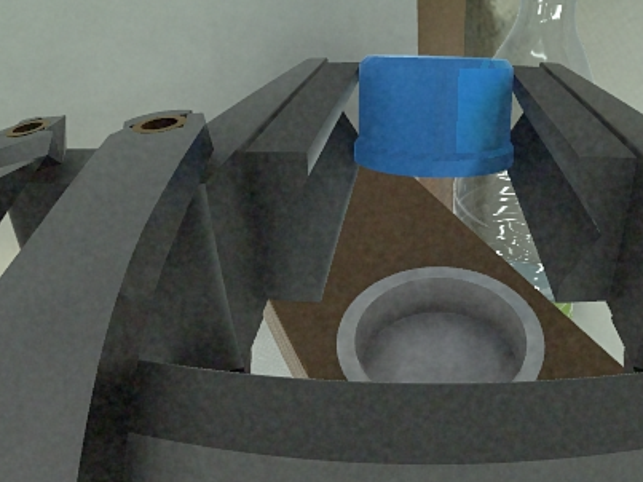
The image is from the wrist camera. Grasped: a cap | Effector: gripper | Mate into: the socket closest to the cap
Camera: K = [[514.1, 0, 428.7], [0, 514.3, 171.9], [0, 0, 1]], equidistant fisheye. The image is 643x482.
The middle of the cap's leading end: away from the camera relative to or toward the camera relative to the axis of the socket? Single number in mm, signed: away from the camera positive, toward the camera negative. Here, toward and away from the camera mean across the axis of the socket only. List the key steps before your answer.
Leading end at [433, 158], socket at [441, 336]
Gap along the axis ≈ 32.9 mm
Pushed straight in, it lands at [431, 274]
Its miss has a component of 61.7 px away from the camera
Scale that way ≈ 3.14 px/mm
Offset = 61.7 / 3.14 = 19.6 mm
=> 19.6
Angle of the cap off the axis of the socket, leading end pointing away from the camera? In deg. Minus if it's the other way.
-18
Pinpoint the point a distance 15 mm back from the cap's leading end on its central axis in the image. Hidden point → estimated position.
[435, 85]
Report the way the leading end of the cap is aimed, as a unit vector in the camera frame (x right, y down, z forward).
[-0.03, 0.97, 0.24]
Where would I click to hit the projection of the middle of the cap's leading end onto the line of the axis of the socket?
[446, 215]
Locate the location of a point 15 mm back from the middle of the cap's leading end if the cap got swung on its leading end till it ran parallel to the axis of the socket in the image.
[435, 91]
